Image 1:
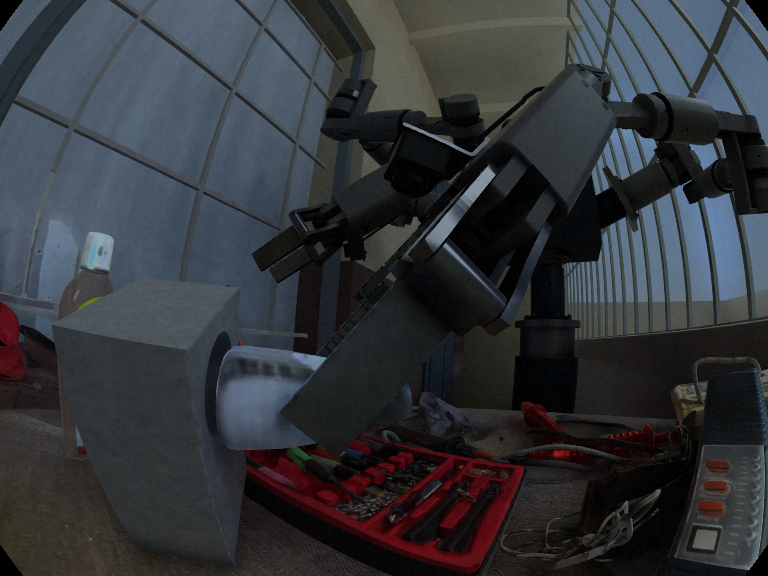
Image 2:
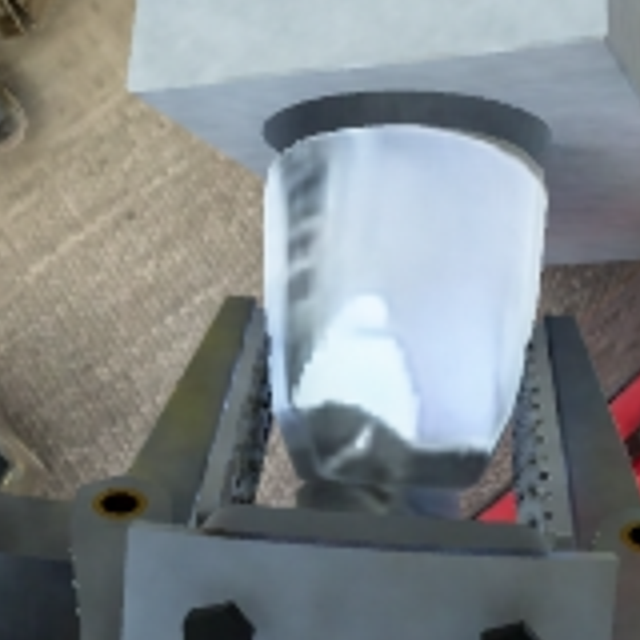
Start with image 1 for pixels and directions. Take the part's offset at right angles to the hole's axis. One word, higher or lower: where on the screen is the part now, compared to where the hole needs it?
lower
